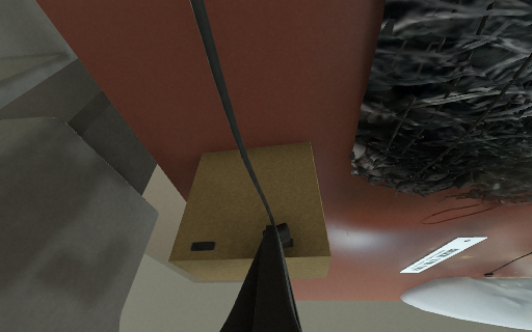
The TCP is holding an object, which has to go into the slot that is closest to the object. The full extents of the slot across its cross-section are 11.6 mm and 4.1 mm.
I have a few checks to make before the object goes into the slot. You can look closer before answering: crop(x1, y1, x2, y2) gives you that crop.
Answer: crop(230, 170, 340, 280)
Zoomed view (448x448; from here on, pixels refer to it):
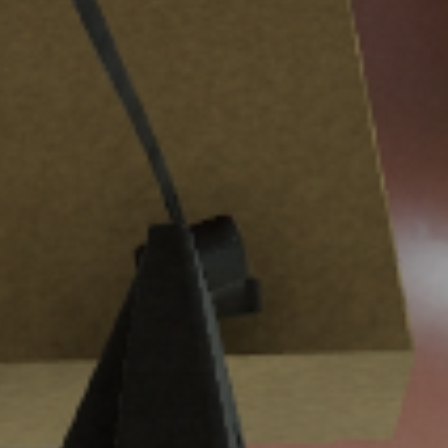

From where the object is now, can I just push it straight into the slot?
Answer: Not yet. Turn the object 18° clockwise, as seen from its rear end. Then guide it straight in.

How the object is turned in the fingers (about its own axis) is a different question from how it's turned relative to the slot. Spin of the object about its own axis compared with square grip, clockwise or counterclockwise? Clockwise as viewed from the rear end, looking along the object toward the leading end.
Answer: counterclockwise

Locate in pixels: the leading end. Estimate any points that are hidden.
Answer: [199, 282]

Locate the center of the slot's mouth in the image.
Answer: [204, 296]

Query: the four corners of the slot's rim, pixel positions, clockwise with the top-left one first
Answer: [153, 280], [255, 276], [258, 313], [152, 317]

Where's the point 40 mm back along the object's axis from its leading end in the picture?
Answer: [128, 76]

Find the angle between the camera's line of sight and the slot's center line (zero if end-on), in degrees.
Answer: 20°

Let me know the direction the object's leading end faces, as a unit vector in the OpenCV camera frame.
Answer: [0.17, 0.64, 0.75]

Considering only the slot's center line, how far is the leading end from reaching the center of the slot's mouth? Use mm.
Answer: 4.0 mm

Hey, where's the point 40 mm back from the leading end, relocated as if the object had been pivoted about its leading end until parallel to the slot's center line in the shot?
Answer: [134, 72]

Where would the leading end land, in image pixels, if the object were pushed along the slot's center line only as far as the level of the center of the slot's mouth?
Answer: [203, 295]

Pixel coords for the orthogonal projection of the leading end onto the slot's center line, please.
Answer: [200, 283]
